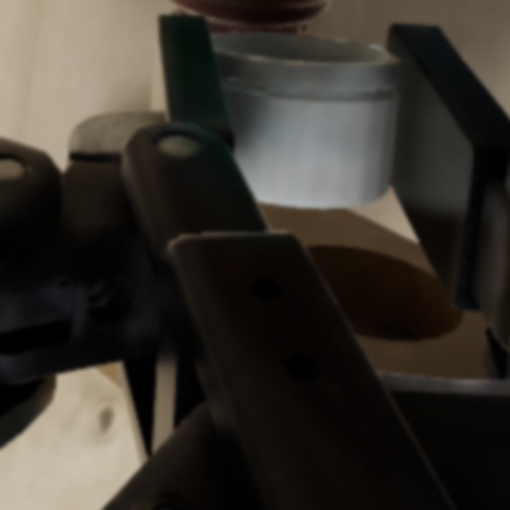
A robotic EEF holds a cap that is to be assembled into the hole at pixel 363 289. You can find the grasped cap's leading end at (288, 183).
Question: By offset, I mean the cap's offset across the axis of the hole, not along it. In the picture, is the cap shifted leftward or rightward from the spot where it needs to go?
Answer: It's shifted leftward.
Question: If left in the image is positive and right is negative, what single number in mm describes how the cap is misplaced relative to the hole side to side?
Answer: +12.5 mm
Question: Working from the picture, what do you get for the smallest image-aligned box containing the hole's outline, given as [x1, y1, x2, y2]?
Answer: [268, 245, 463, 341]
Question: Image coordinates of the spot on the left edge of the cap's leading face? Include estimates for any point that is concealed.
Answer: (192, 171)
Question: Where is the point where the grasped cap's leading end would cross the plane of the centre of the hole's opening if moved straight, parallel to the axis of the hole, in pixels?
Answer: (273, 332)
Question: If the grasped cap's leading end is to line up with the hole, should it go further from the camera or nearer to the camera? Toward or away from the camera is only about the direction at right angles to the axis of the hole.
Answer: further
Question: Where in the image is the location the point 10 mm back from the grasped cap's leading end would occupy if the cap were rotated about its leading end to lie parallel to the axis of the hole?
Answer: (295, 116)
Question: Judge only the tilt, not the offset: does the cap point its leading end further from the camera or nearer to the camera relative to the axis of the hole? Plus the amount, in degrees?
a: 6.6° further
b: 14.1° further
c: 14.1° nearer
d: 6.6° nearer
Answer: d
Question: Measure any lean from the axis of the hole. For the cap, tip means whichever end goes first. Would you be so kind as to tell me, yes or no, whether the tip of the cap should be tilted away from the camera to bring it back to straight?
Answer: Yes
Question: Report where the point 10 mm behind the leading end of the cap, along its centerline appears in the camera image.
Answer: (292, 114)
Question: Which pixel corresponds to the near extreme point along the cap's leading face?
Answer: (281, 210)
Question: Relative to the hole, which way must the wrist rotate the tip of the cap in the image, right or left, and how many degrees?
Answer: Left, 3.6 degrees
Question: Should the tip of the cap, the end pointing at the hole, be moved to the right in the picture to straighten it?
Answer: No
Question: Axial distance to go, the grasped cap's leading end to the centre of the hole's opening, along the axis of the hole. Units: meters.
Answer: 0.0227 m
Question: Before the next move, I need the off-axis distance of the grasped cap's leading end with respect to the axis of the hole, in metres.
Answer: 0.0235 m
